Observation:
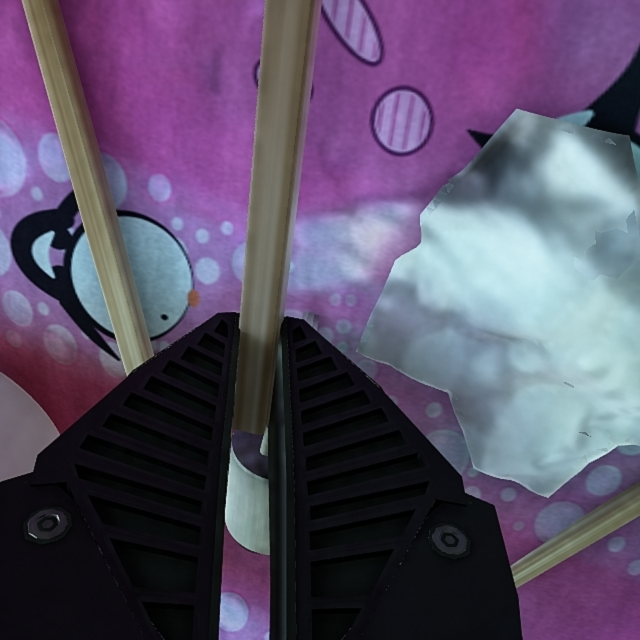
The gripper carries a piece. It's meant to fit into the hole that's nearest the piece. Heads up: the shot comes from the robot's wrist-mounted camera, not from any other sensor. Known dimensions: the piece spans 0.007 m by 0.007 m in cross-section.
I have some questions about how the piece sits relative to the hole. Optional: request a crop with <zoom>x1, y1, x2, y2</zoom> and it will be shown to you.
<zoom>170, 300, 330, 460</zoom>
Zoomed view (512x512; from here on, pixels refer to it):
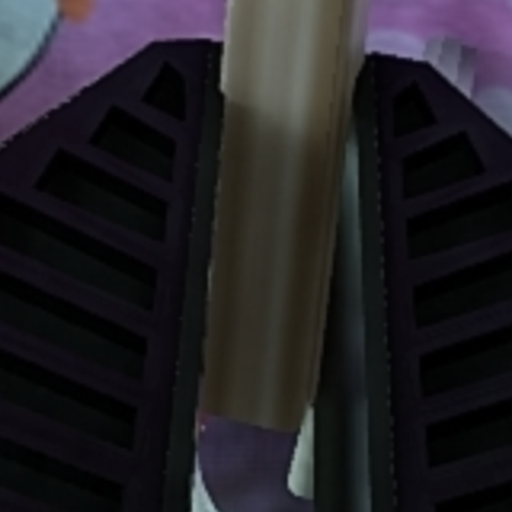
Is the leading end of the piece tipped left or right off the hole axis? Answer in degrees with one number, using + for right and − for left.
0
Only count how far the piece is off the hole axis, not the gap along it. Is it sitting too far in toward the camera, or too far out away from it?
Too far out away from it
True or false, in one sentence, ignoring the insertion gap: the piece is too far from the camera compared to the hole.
True, it is too far from the camera.
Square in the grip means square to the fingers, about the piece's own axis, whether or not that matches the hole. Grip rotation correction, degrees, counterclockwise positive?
+14°
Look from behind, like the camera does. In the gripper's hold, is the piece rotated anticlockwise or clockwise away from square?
It's rotated clockwise by 14 degrees.
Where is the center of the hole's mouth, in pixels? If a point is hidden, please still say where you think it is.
(360, 458)
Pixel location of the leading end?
(258, 409)
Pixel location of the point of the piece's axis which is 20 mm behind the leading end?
(284, 157)
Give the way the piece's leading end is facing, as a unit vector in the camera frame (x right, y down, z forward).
[-0.13, 0.81, 0.57]
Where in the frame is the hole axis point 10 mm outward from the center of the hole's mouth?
(377, 340)
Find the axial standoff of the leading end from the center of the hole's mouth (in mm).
2.3
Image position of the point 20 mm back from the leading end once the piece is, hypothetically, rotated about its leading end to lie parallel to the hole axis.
(285, 156)
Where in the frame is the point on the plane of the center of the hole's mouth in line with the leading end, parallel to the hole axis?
(256, 436)
